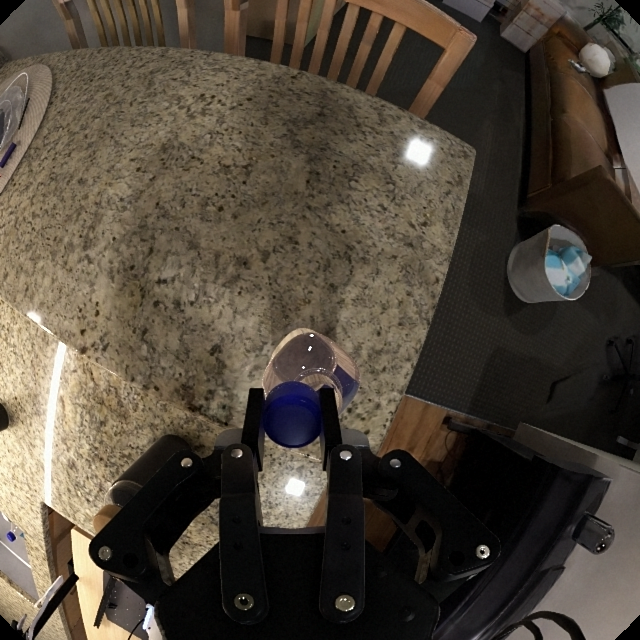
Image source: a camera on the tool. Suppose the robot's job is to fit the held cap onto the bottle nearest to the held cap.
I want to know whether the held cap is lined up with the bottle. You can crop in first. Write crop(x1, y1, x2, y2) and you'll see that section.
crop(180, 300, 360, 480)
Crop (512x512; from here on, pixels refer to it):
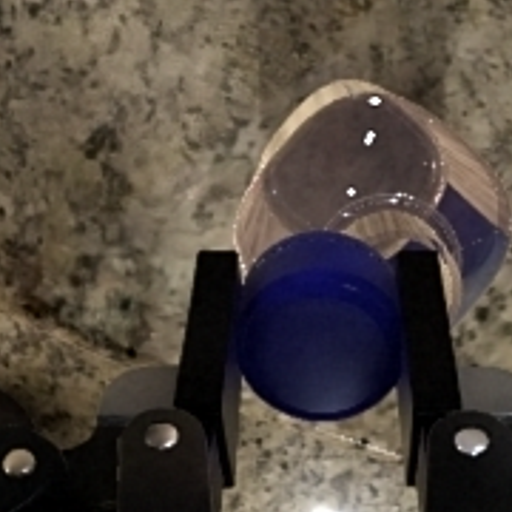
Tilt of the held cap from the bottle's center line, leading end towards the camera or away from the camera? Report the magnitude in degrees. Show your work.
Leading end at x=321, y=306
10 mm back along its center line: x=321, y=330
If it were straight, that would be at x=322, y=322
The difference has a component of 7.1 px away from the camera
At about 5.45 px/mm, that's 7.1 / 5.45 = 1.3 mm
Its back end leans asin(1.3 / 10) = 7° that way, so its leading end points towards the camera
Answer: 7° towards
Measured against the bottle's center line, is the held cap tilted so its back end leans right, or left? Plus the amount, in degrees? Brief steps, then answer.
Leading end at x=321, y=306
10 mm back along its center line: x=321, y=330
If it were straight, that would be at x=322, y=322
The difference has a component of 2.7 px left
At about 5.78 px/mm, that's 2.7 / 5.78 = 0.5 mm
Its back end leans asin(0.5 / 10) = 3° that way, so its leading end points right
Answer: 3° left
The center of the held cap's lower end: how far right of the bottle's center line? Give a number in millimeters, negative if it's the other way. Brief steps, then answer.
Leading end at x=321, y=306, bottle at x=398, y=292
Gap along the axis ≈ 8.1 mm
Pushed straight on, it lands at x=320, y=294
Its miss has a component of 75.7 px left
Scale that way ≈ 5.18 px/mm
Offset = 75.7 / 5.18 = 14.6 mm
Answer: -14.6
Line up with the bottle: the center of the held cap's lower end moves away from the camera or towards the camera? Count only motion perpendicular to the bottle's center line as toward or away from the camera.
Away
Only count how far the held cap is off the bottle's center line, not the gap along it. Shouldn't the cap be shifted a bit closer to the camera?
No
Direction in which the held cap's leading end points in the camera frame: [-0.08, -0.14, 0.99]
